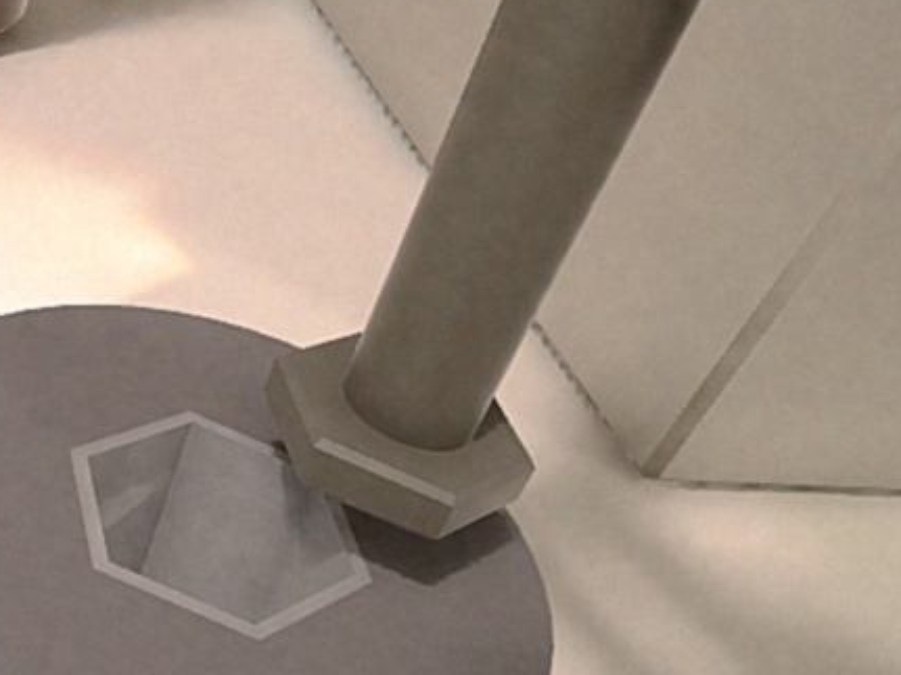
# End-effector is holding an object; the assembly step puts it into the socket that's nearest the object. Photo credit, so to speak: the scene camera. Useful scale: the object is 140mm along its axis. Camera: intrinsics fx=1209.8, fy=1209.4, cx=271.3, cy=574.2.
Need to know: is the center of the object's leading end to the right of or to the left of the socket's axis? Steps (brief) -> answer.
Leading end at x=387, y=451, socket at x=221, y=515
Gap along the axis ≈ 10.1 mm
Pushed straight in, it lands at x=358, y=510
Its miss has a component of 123.9 px right
Scale that way ≈ 7.99 px/mm
Offset = 123.9 / 7.99 = 15.5 mm
So: Right
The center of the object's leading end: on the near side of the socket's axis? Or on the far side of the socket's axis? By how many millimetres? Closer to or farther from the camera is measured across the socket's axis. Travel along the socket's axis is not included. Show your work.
Leading end at x=387, y=451, socket at x=221, y=515
Gap along the axis ≈ 10.1 mm
Pushed straight in, it lands at x=358, y=510
Its miss has a component of 59.5 px to the far side
Scale that way ≈ 4.92 px/mm
Offset = 59.5 / 4.92 = 12.1 mm
So: Far side, 12.1 mm
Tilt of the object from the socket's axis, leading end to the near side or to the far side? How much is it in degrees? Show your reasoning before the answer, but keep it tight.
If it were straight, the object would be seen about 57° from end-on
It's seen about 58° from end-on
Its upper end leans 58 - 57 = 1° to the far side, so its leading end points to the near side
So: Near side, 1°
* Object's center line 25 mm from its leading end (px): x=470, y=276
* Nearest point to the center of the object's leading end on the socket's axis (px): x=245, y=452
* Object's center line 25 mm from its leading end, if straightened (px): x=471, y=278
